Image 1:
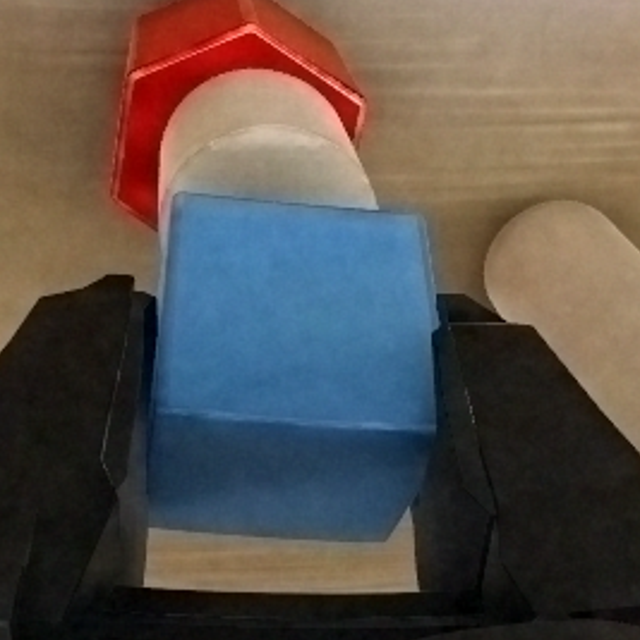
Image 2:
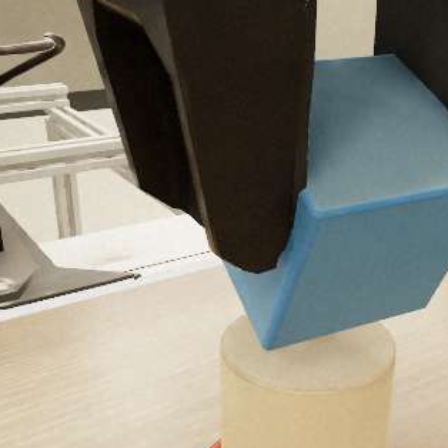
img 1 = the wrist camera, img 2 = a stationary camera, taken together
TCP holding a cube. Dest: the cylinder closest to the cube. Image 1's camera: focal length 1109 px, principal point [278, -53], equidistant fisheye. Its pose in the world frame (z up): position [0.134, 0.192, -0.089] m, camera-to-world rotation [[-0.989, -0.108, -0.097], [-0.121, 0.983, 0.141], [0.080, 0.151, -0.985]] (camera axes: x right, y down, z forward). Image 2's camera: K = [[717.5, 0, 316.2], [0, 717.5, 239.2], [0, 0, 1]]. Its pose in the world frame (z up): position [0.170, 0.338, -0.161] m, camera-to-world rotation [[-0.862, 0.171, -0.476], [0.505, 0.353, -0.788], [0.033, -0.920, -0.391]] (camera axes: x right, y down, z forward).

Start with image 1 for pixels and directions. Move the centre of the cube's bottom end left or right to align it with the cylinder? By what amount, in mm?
Left, 0.6 mm
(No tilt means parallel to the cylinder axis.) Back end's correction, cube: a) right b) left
a
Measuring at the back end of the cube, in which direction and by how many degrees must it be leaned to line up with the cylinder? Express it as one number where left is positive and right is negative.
-9°
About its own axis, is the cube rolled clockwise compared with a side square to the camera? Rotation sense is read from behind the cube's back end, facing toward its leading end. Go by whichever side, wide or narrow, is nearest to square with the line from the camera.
Yes
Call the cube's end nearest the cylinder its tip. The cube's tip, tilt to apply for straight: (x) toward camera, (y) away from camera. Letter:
y
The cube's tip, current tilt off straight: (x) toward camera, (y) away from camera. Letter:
x
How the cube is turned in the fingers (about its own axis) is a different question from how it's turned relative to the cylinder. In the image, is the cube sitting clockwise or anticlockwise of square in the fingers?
clockwise
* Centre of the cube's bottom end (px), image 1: [282, 274]
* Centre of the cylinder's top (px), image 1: [269, 230]
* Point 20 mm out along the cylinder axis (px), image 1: [281, 299]
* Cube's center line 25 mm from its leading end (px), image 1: [281, 458]
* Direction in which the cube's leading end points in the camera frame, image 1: [0.00, -0.58, 0.81]
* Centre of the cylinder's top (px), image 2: [308, 340]
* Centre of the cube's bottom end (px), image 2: [311, 260]
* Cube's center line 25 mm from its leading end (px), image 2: [356, 142]
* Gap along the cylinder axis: 14.3 mm
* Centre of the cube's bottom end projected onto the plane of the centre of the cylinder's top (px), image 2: [309, 338]
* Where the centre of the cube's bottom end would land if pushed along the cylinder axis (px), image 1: [273, 227]
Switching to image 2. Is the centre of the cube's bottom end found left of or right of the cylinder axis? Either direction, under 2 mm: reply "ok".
ok
